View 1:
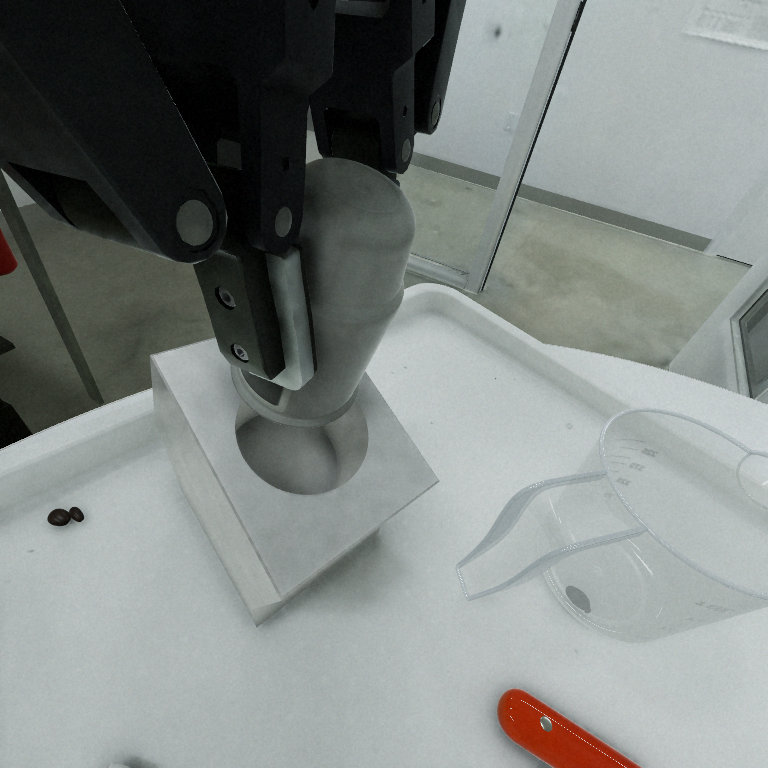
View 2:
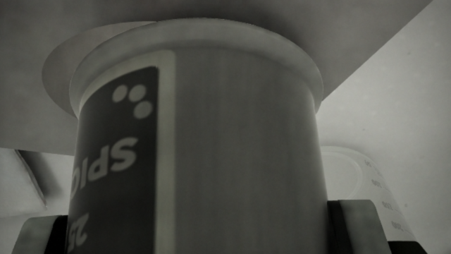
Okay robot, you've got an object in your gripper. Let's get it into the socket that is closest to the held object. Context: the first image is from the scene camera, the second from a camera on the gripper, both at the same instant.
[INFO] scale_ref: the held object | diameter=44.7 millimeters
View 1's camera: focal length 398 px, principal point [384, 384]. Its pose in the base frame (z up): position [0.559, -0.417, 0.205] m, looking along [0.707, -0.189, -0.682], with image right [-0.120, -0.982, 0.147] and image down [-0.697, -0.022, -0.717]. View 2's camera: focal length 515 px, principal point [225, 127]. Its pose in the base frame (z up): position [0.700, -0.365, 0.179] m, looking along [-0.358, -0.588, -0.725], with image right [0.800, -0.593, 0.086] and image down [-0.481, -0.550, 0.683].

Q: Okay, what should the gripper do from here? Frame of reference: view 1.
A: Swing the object's back end 4.1 deg right and 2.4 deg to the near side, pivoting on its leading end. Shift the object 11.9 mm right and 12.1 mm to the near side. Then slide it straight in.
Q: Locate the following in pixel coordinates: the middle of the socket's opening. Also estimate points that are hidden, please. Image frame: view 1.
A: [306, 427]
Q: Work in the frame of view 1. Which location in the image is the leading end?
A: [297, 374]
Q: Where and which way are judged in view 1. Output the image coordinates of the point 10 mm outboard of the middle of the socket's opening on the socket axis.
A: [314, 415]
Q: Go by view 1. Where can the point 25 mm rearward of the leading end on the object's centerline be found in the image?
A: [313, 328]
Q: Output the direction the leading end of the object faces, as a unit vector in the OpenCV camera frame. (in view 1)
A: [-0.36, 0.55, 0.76]
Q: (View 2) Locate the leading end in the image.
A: [197, 95]
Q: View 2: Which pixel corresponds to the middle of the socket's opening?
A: [159, 91]
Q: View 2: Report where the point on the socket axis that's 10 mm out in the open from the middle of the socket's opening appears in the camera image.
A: [157, 133]
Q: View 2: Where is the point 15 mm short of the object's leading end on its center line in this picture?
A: [199, 169]
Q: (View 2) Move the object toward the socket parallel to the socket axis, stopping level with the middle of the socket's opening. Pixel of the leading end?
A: [198, 52]
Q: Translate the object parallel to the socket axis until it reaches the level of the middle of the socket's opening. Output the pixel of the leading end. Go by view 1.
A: [291, 386]
